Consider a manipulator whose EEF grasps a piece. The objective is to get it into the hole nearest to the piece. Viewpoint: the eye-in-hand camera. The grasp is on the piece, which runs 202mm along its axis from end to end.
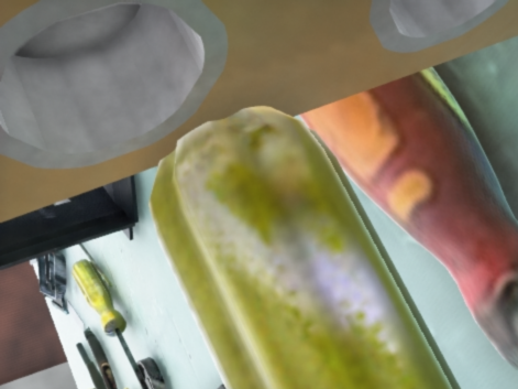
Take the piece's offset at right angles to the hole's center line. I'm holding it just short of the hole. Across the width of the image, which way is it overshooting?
To the right.
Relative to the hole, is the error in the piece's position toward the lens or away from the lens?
Away from the lens
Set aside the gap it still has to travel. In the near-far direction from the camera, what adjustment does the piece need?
Move it nearer the camera.
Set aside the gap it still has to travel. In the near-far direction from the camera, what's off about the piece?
It's too far from the camera.
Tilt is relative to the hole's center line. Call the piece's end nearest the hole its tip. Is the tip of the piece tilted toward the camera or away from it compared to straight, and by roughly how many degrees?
Toward the camera, 9°
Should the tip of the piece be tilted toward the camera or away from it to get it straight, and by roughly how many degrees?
Away from the camera, 9°
